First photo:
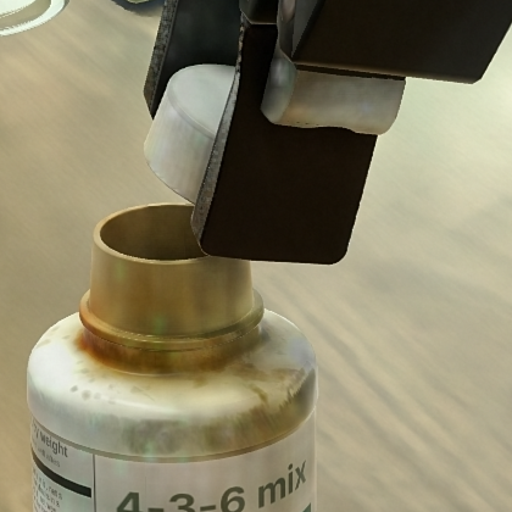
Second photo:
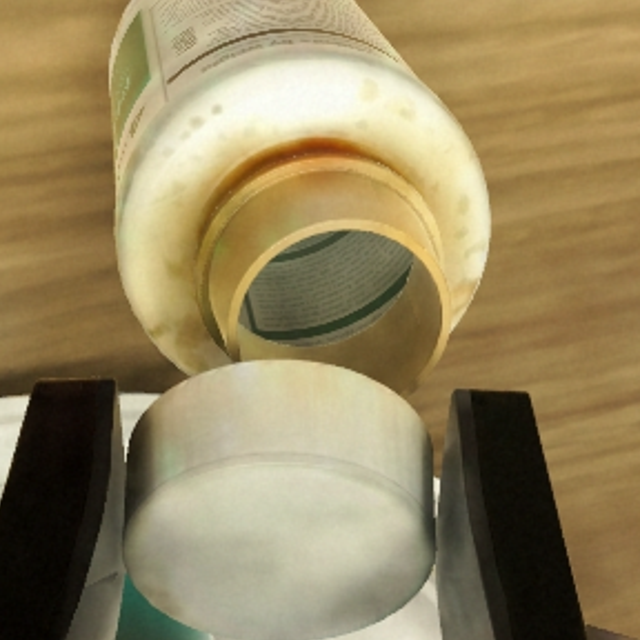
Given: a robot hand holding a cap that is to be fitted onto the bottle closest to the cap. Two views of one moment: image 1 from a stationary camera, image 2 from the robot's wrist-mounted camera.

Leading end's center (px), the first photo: (235, 180)
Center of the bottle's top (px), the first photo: (170, 231)
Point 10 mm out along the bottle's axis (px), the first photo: (168, 167)
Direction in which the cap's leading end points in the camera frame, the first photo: [-0.34, 0.83, 0.43]
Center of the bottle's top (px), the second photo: (341, 326)
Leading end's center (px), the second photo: (280, 459)
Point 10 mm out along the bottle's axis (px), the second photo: (360, 375)
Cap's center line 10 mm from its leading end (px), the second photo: (280, 549)
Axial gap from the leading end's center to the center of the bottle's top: 10 mm
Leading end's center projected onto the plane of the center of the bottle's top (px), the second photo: (267, 404)
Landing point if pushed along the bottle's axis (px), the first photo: (236, 245)
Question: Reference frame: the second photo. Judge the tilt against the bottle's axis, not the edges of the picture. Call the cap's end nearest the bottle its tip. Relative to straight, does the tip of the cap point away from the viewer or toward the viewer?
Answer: toward
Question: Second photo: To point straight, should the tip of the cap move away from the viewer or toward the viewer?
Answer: away
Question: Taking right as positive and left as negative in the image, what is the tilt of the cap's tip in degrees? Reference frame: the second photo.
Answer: 12°
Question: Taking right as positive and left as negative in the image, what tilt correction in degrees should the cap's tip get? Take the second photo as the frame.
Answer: -12°
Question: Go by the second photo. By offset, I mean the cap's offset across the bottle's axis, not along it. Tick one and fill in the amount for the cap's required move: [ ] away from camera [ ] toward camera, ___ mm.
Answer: Toward camera, 6 mm
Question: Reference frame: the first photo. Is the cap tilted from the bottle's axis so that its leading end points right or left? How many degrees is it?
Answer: Left, 19°
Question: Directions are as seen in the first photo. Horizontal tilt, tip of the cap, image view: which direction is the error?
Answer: Left
